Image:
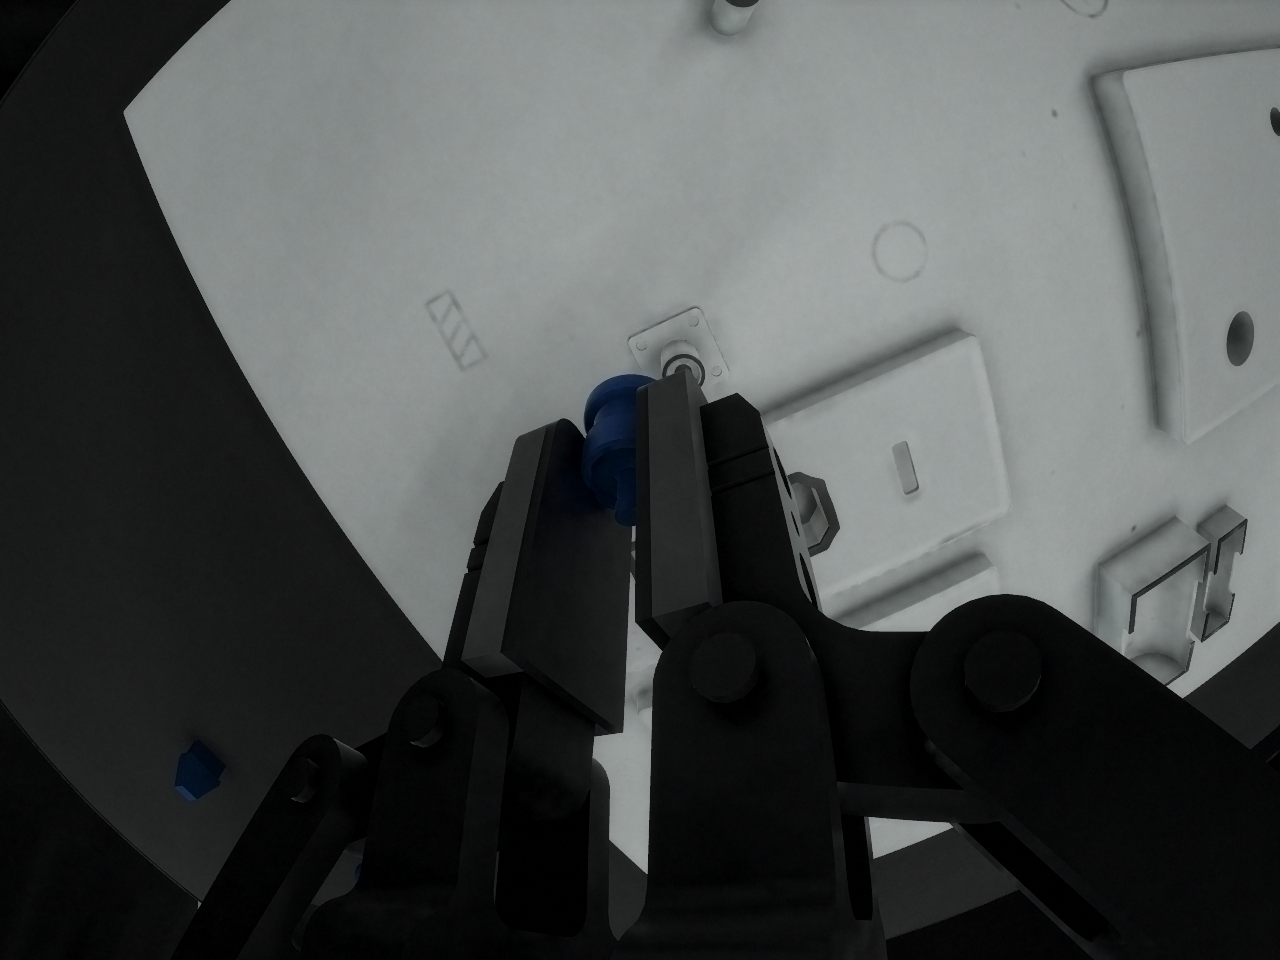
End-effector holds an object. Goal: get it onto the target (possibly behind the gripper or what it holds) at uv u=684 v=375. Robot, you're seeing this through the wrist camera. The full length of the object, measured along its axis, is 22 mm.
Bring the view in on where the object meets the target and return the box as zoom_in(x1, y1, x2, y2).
zoom_in(480, 280, 790, 590)
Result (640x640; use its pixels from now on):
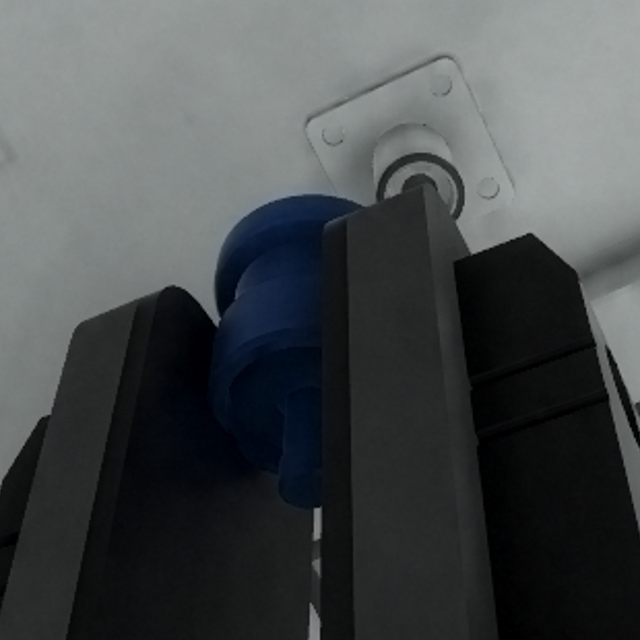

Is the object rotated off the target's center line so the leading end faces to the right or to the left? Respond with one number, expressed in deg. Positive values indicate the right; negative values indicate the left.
1

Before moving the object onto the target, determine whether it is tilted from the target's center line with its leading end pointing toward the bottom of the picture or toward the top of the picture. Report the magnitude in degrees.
Up, 18°

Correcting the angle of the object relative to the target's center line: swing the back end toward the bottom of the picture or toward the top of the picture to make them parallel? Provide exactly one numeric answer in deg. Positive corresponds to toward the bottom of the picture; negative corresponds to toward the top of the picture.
-18

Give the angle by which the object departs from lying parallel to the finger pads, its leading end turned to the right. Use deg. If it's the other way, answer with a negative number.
0

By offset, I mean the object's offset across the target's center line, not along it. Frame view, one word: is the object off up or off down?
up

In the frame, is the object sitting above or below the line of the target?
Above
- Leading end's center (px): (314, 272)
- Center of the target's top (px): (421, 197)
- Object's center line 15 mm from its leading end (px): (307, 410)
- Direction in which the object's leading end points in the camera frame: [0.02, -0.68, 0.74]
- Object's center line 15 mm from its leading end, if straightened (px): (310, 346)
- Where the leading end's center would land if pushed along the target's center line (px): (319, 188)
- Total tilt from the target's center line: 18°
